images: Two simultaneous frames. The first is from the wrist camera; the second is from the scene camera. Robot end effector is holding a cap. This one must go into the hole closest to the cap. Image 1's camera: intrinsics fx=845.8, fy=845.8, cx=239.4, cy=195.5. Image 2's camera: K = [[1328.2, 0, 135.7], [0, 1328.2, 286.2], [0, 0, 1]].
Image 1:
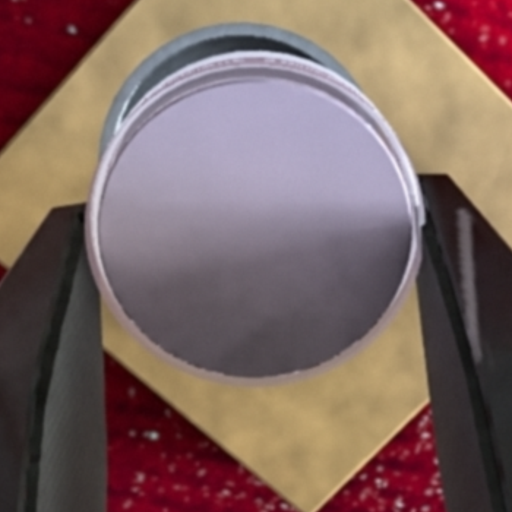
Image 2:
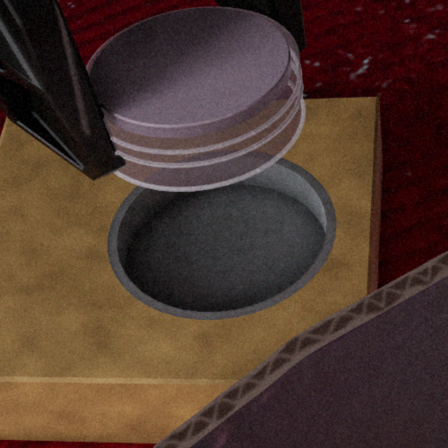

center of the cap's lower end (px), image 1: x=254, y=202
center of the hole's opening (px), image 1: x=240, y=166
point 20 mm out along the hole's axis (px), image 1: x=246, y=192
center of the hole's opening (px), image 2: x=220, y=230
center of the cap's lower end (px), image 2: x=199, y=125
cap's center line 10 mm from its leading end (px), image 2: x=191, y=79
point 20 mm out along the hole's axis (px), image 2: x=206, y=156
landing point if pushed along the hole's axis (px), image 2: x=219, y=233
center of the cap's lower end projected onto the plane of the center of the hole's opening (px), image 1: x=244, y=163

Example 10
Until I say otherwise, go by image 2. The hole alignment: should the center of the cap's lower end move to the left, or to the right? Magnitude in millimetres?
0.3 mm right

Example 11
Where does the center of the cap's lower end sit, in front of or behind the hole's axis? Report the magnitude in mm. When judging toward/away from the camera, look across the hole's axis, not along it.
0.7 mm in front

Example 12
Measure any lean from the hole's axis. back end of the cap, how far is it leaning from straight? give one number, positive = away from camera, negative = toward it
+5°

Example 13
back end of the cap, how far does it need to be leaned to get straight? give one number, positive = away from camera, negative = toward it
-5°

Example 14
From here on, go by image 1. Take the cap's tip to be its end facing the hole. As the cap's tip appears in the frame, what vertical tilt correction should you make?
Tip tilted down

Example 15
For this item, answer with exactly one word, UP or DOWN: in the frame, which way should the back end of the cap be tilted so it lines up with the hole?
UP

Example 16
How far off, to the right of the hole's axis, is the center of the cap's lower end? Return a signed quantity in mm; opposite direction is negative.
0.6

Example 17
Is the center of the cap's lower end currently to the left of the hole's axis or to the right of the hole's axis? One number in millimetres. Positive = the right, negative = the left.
0.6
